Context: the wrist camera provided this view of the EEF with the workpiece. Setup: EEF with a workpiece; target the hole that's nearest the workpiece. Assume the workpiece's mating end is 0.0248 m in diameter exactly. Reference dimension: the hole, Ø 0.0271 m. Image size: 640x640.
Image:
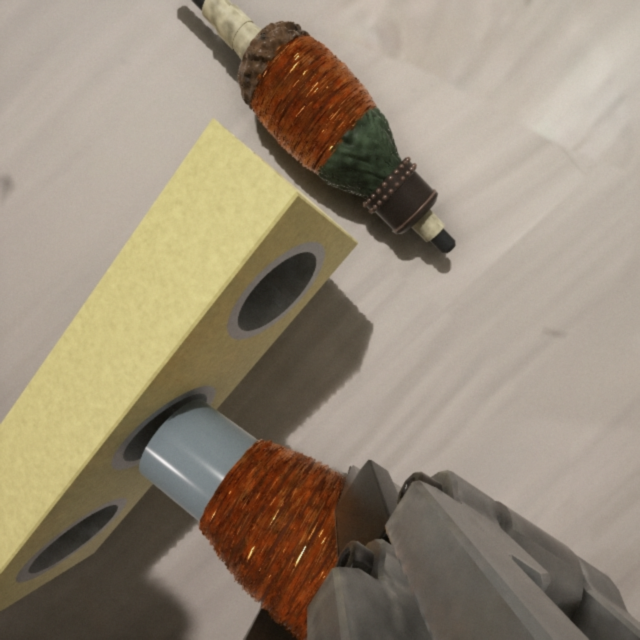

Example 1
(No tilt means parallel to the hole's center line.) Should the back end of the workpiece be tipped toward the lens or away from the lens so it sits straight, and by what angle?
Away from the lens, 6°

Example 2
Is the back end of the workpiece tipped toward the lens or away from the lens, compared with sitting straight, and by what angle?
Toward the lens, 6°

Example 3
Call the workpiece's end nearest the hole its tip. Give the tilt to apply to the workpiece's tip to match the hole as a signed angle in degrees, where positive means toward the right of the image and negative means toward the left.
+12°
